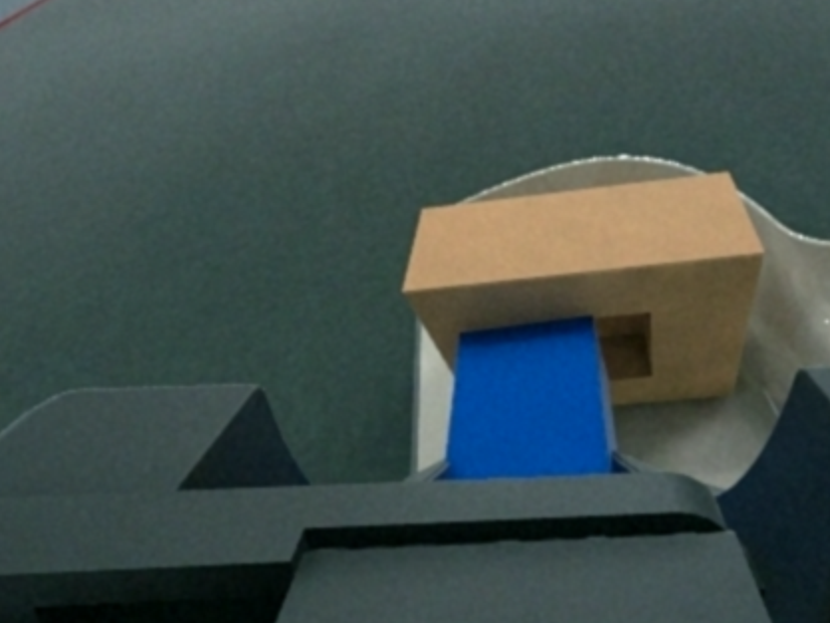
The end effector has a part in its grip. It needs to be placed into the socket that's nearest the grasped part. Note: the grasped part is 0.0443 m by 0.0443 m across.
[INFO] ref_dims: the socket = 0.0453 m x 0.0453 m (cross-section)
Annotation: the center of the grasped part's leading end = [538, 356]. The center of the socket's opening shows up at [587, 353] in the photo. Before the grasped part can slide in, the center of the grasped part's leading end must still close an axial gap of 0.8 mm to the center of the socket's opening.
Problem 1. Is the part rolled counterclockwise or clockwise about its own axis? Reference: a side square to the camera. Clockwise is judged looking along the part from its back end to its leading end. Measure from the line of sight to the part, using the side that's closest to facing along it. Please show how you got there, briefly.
Across its leading end, its midline runs from [478, 364] to [600, 348]
Square to the camera, that would run from [475, 358] to [601, 354]
So it's rolled about 11° counterclockwise
So: Counterclockwise

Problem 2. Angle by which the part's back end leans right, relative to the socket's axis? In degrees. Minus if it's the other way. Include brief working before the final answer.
Leading end at [538, 356]
30 mm back along its center line: [540, 450]
If it were straight, that would be at [539, 450]
The difference has a component of 1.1 px right
At about 3.27 px/mm, that's 1.1 / 3.27 = 0.3 mm
Its back end leans asin(0.3 / 30) = 1° that way, so its leading end points left
So: +1

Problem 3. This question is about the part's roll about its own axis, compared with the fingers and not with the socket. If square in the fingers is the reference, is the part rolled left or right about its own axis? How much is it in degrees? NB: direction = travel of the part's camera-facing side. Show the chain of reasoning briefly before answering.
Across its leading end, its midline runs from [478, 364] to [600, 348]
Square in the fingers, that would run from [475, 357] to [601, 355]
So it's rolled about 12° left
So: Left, 12°
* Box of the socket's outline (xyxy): [512, 312, 652, 387]
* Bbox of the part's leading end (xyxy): [458, 314, 607, 391]
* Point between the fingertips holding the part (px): [528, 468]
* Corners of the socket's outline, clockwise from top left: [512, 325], [650, 312], [652, 376], [535, 387]
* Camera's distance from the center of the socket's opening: 18.5 cm
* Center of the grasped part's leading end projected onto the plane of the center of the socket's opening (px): [538, 354]
